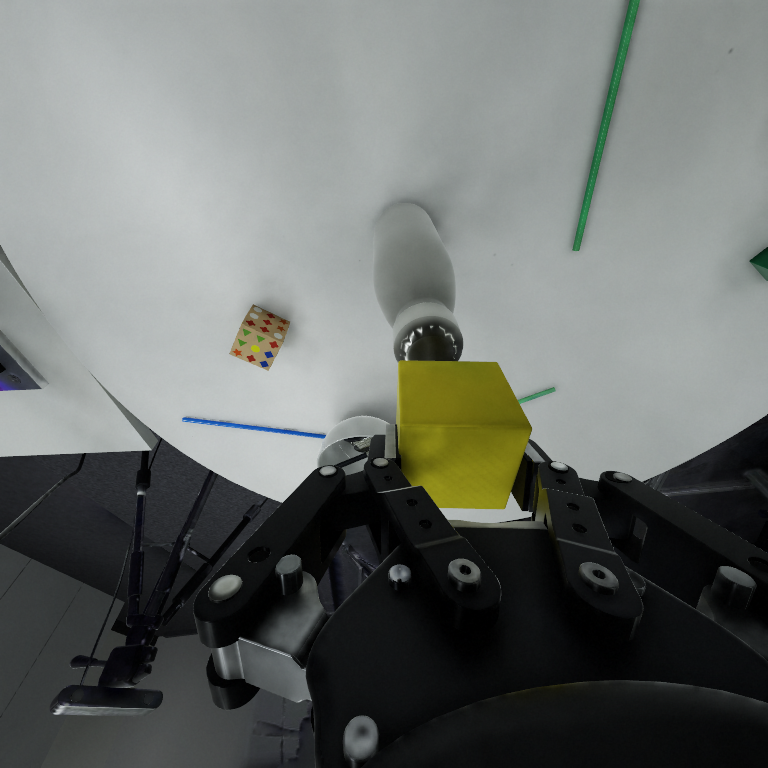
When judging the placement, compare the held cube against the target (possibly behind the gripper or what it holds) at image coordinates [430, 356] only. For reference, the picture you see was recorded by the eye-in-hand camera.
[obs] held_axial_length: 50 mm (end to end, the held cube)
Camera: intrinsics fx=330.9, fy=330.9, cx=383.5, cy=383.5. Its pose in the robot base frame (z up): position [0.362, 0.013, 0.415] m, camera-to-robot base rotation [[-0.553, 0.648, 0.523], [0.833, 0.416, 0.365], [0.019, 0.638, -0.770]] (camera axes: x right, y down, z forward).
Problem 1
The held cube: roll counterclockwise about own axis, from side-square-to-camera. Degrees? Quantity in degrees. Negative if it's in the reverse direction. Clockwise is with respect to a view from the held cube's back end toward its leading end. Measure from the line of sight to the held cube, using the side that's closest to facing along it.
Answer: -15
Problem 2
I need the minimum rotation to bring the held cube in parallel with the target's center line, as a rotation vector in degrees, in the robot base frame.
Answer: [-5, 4, 0]
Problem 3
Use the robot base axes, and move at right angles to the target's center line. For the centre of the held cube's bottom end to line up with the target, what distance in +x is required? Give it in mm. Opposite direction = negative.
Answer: -3.7
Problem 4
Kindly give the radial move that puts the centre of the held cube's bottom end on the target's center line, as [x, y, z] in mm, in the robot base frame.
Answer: [-3.7, -6.7, 0.0]
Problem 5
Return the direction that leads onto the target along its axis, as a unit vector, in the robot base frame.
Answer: [0.00, 0.00, -1.00]
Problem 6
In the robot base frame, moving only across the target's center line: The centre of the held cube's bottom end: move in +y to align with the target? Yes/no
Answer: no
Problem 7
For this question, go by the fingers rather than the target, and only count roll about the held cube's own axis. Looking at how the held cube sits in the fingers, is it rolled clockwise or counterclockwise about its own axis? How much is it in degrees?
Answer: clockwise, 1 degree
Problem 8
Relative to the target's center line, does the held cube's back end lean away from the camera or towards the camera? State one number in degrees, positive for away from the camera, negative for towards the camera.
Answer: -7
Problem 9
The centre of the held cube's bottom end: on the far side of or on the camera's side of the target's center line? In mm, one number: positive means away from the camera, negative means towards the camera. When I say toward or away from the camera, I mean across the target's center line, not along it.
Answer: +7.4
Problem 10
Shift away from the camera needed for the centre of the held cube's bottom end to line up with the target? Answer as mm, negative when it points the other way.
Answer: -7.4
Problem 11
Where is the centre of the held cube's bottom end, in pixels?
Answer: [442, 399]
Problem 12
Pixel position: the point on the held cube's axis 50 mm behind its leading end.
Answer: [458, 471]
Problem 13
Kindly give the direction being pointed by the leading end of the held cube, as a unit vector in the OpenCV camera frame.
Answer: [0.02, -0.55, 0.83]
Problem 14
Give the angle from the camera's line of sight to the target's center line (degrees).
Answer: 36 degrees
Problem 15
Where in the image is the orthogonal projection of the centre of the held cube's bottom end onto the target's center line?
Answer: [437, 390]
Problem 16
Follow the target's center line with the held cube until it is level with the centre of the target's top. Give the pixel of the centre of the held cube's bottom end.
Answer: [434, 365]
